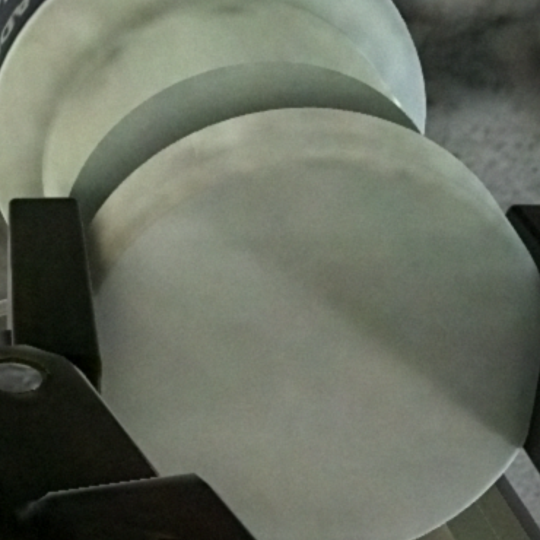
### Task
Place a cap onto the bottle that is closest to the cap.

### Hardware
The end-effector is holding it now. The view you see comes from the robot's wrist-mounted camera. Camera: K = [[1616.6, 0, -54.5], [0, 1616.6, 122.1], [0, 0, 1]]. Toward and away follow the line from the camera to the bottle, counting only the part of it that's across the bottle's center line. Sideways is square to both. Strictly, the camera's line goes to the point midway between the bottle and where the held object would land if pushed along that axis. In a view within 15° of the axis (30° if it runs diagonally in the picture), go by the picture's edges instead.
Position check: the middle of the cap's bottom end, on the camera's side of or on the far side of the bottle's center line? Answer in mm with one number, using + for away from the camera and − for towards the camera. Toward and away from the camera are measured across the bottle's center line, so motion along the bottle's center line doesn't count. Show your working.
Leading end at x=289, y=317, bottle at x=252, y=240
Gap along the axis ≈ 7.1 mm
Pushed straight on, it lands at x=273, y=281
Its miss has a component of 45.5 px away from the camera
Scale that way ≈ 8.06 px/mm
Offset = 45.5 / 8.06 = 5.6 mm
Final answer: 5.6

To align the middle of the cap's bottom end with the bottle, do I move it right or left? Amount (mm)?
0.3 mm left

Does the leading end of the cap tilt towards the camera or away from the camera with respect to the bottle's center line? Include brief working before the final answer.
If it were straight, the cap would be seen about 35° from end-on
It's seen about 31° from end-on
Its back end leans 35 - 31 = 4° towards the camera, so its leading end points away from the camera
Final answer: away

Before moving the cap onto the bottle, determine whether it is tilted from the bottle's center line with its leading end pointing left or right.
right
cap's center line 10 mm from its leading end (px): x=306, y=369
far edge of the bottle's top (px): x=316, y=386
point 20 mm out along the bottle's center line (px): x=298, y=346
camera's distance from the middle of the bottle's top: 17.3 cm
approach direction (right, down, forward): [-0.04, -0.43, 0.90]
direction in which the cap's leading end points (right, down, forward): [0.03, -0.39, 0.92]
